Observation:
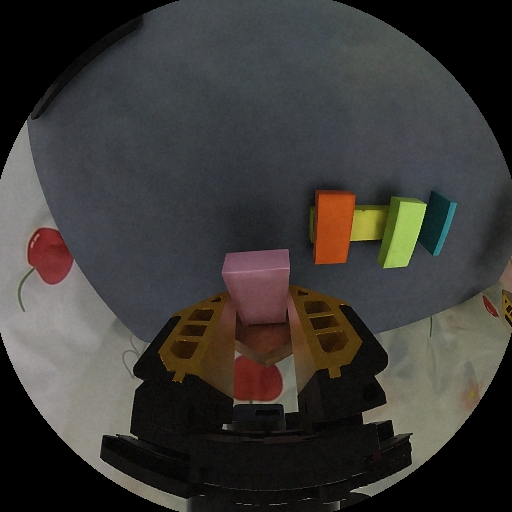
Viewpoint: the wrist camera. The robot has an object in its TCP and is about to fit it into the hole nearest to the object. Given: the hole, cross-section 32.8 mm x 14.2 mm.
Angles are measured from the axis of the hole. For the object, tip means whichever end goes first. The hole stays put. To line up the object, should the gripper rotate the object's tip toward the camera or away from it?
Rotate the tip 11° toward the camera.
